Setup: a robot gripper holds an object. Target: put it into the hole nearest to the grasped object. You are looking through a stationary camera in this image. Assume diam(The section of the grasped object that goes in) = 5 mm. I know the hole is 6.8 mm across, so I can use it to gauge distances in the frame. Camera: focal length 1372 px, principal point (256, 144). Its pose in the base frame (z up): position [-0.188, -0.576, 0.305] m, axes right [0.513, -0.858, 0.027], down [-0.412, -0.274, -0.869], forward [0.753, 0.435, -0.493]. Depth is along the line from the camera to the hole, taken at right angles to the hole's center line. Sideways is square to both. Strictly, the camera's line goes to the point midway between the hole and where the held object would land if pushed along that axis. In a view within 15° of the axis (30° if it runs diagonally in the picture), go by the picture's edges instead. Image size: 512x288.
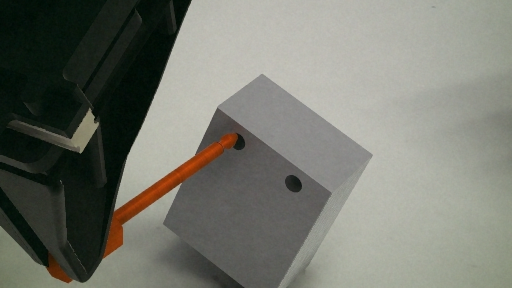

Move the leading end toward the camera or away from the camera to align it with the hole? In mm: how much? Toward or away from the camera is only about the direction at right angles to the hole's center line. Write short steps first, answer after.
Leading end at (235, 135), hole at (236, 141)
Gap along the axis ≈ 1.6 mm
Pushed straight in, it lands at (238, 134)
Its miss has a component of 5.5 px toward the camera
Scale that way ≈ 2.12 px/mm
Offset = 5.5 / 2.12 = 2.6 mm
Answer: away, 2.6 mm
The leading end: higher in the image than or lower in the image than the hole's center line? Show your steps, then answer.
Leading end at (235, 135), hole at (236, 141)
Gap along the axis ≈ 1.6 mm
Pushed straight in, it lands at (238, 134)
Its miss has a component of 5.0 px up in the image
Scale that way ≈ 2.83 px/mm
Offset = 5.0 / 2.83 = 1.8 mm
Answer: higher
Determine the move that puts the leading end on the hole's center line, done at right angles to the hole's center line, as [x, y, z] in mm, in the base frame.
[0.0, 0.4, -3.1]
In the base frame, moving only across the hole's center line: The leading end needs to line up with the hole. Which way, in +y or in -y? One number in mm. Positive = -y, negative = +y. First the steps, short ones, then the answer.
Move down in the image ≈ 1.8 mm, along [0.00, -0.74, -0.67]
Move away from the camera ≈ 2.6 mm, along [0.00, 0.67, -0.74]
y: 1.8 × -0.74 + 2.6 × 0.67 = 0.4 mm
Answer: -0.4
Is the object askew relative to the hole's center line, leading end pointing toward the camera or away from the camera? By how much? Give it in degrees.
0 deg
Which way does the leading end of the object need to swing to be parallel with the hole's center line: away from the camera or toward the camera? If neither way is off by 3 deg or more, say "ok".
ok
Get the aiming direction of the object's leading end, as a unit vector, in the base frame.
[1.00, -0.03, -0.02]
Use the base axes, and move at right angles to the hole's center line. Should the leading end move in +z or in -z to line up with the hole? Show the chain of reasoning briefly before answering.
Move down in the image ≈ 1.8 mm, along [0.00, -0.74, -0.67]
Move away from the camera ≈ 2.6 mm, along [0.00, 0.67, -0.74]
z: 1.8 × -0.67 + 2.6 × -0.74 = -3.1 mm
Answer: -z
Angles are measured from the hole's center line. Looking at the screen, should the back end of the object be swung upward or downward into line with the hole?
downward
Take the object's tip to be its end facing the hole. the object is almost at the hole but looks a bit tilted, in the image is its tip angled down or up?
its tip is angled down.
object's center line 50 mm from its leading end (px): (151, 194)
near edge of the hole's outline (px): (242, 136)
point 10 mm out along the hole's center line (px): (221, 153)
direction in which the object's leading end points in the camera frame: [0.53, -0.39, 0.75]
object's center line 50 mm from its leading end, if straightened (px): (155, 198)
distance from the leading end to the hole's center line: 3.2 mm
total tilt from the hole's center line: 2 deg
